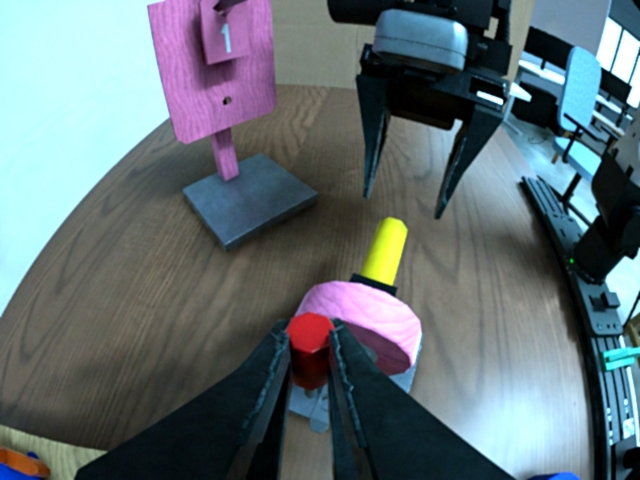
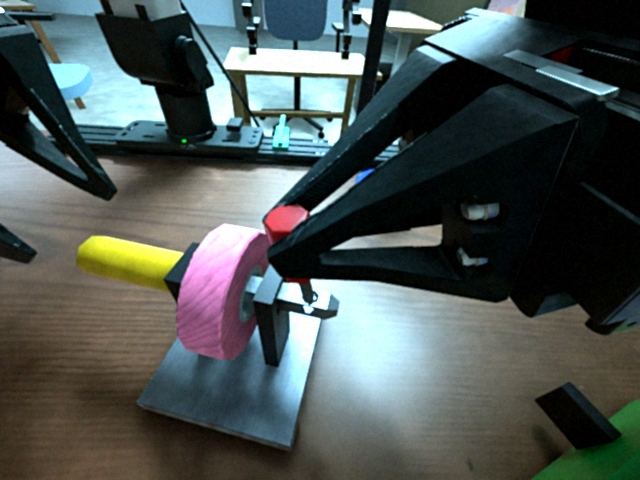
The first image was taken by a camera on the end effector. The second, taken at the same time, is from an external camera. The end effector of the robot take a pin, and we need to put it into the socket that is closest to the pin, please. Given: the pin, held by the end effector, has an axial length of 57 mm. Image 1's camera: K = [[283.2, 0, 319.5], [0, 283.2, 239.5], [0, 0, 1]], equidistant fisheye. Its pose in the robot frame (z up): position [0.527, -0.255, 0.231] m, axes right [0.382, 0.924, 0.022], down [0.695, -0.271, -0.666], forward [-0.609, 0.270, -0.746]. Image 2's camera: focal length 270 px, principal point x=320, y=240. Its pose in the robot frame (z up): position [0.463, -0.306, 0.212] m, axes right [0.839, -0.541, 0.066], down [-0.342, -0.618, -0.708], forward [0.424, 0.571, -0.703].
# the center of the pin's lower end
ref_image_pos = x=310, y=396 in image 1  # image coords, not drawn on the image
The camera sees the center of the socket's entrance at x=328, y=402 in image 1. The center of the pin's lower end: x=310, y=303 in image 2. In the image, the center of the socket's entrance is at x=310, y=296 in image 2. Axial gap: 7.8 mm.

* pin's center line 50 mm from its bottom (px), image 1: x=310, y=342
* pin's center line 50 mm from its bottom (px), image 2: x=290, y=231
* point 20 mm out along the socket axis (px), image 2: x=311, y=273
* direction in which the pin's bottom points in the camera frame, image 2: [0.12, 0.69, 0.72]
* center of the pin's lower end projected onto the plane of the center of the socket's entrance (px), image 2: x=309, y=311
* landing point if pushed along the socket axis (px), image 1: x=310, y=399
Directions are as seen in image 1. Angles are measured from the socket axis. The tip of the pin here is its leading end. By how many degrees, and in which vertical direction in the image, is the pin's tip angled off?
11° down
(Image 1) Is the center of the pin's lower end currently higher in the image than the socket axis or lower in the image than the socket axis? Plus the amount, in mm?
higher, 1.6 mm
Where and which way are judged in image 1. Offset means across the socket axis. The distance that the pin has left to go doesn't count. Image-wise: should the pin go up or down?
Down
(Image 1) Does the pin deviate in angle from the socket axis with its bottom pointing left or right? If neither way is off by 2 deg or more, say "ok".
ok
